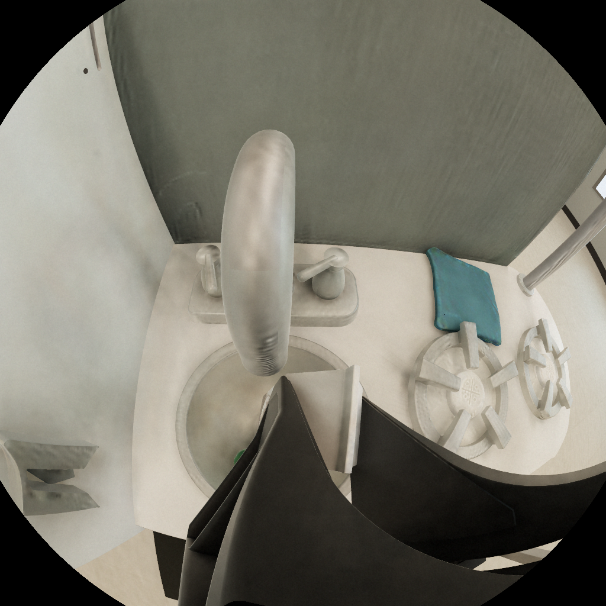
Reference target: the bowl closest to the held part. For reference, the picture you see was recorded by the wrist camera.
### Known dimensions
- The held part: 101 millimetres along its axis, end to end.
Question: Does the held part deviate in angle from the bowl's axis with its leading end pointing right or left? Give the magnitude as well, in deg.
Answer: Left, 12°
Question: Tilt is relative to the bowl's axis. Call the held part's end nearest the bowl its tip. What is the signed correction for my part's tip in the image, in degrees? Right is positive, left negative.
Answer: 12°
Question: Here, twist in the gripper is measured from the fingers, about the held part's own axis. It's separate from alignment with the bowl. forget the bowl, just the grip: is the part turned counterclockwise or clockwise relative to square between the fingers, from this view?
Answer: counterclockwise
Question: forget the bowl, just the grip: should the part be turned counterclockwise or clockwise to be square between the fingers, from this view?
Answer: clockwise
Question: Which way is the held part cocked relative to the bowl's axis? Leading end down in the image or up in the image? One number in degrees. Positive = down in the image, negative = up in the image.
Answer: 2
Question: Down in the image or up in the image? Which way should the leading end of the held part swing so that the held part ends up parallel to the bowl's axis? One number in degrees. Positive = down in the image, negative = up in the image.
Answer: -2
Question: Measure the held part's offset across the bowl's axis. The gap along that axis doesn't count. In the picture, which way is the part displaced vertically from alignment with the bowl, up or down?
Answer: Up
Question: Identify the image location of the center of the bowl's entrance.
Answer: [273, 430]
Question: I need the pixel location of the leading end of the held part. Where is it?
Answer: [285, 424]
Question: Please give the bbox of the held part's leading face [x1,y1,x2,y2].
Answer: [254, 394, 313, 453]
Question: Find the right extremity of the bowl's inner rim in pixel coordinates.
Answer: [362, 427]
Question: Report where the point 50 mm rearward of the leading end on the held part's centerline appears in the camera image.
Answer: [306, 423]
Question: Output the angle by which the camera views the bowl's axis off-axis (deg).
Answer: 3°
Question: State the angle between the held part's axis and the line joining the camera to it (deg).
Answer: 13°
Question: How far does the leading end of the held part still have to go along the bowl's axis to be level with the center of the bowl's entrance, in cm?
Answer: Hard to tell when looking along the axis: roughly 1.10 to 3.10 cm. A look from the side would help.
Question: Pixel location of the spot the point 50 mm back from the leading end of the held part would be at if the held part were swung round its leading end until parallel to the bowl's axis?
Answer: [286, 426]
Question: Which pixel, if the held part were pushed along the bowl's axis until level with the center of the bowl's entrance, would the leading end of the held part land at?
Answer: [284, 424]
